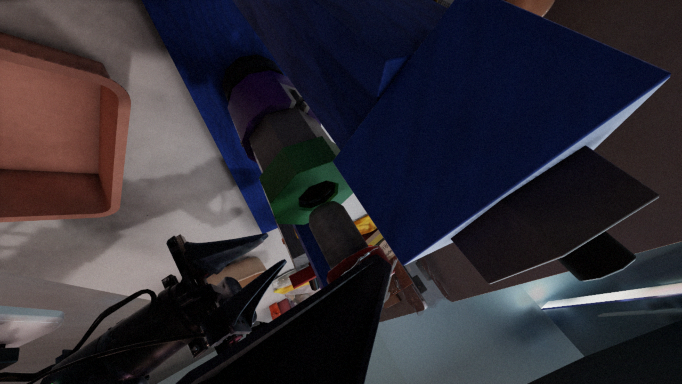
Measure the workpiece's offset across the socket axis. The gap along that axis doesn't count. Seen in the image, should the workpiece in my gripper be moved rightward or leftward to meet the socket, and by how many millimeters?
Rightward, 1.9 mm
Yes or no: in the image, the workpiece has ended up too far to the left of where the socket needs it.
Yes
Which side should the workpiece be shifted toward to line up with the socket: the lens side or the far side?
the far side
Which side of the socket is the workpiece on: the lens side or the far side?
the lens side
